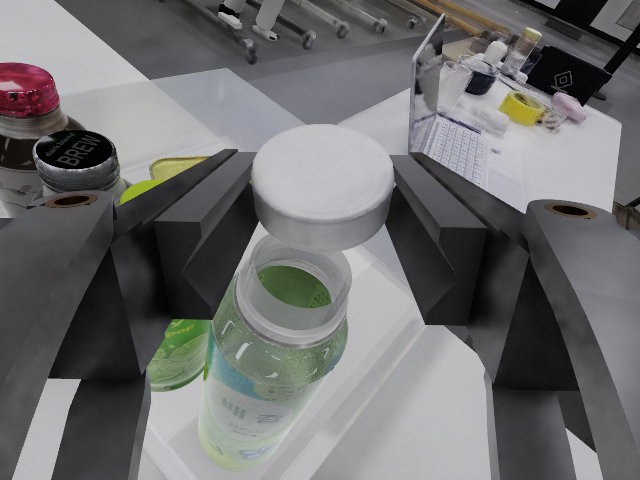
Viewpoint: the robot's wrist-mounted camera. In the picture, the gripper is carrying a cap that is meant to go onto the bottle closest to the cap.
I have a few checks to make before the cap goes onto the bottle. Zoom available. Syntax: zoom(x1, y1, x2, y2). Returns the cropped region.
zoom(150, 100, 430, 380)
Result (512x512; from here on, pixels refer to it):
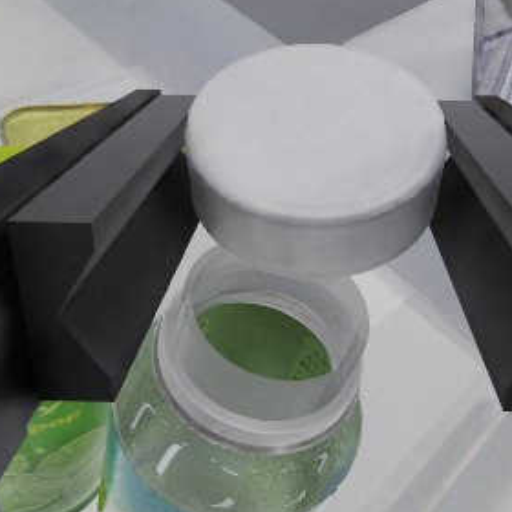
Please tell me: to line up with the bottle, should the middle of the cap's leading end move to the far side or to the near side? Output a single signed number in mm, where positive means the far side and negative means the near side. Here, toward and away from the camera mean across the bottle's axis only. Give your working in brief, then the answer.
Bottom at (314, 179), bottle at (279, 304)
Gap along the axis ≈ 23.2 mm
Pushed straight on, it lands at (282, 269)
Its miss has a component of 34.3 px to the far side
Scale that way ≈ 4.04 px/mm
Offset = 34.3 / 4.04 = 8.5 mm
Answer: -8.5
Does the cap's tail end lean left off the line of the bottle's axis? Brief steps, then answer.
Bottom at (314, 179)
10 mm back along its center line: (316, 134)
If it were straight, that would be at (332, 131)
The difference has a component of 14.1 px left
At about 6.49 px/mm, that's 14.1 / 6.49 = 2.2 mm
Its tail end leans asin(2.2 / 10) = 13° that way, so its bottom points right
Answer: yes
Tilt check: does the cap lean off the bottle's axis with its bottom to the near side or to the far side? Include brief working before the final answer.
Bottom at (314, 179)
10 mm back along its center line: (316, 134)
If it were straight, that would be at (332, 131)
The difference has a component of 6.2 px to the near side
At about 3.77 px/mm, that's 6.2 / 3.77 = 1.6 mm
Its tail end leans asin(1.6 / 10) = 9° that way, so its bottom points to the far side
Answer: far side
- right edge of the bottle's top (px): (369, 338)
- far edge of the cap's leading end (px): (340, 100)
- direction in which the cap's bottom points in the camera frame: [-0.01, 0.60, 0.80]
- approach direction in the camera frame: [-0.26, 0.66, 0.71]
